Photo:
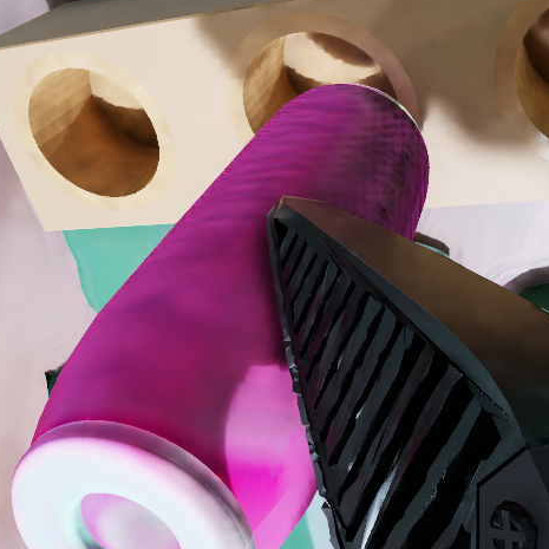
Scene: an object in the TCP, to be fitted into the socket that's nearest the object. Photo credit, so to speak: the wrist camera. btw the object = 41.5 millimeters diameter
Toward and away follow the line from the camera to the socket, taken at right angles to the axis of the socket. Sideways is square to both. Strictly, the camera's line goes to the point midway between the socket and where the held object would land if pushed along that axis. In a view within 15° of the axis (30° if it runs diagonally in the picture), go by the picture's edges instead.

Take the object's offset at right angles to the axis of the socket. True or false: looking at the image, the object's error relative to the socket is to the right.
True

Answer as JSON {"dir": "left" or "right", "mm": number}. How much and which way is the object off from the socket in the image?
{"dir": "right", "mm": 13}

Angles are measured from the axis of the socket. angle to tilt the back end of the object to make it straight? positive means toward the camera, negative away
-5°

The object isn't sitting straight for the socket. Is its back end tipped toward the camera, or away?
Toward

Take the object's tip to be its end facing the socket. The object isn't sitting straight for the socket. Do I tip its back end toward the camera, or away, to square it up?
Away
